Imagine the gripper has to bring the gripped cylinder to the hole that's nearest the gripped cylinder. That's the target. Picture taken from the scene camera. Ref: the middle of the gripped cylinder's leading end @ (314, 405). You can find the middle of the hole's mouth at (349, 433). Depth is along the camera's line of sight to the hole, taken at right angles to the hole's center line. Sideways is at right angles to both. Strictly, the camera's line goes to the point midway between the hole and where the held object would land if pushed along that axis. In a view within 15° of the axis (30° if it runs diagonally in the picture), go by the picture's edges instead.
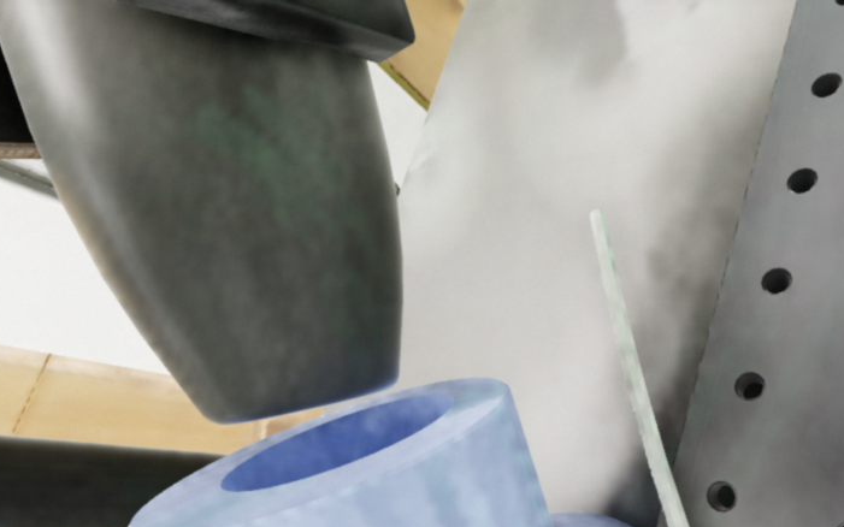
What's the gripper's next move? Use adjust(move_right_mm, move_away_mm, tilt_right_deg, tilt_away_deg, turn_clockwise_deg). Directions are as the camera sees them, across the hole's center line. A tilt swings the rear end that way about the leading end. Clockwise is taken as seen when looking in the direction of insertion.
adjust(2.7, -3.1, -7, -6, 0)
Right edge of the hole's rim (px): (449, 395)
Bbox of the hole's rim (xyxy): [220, 394, 453, 491]
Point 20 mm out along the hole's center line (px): (294, 307)
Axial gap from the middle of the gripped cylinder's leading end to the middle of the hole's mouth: 5 mm
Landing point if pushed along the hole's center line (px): (328, 437)
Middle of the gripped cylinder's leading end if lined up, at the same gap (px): (335, 401)
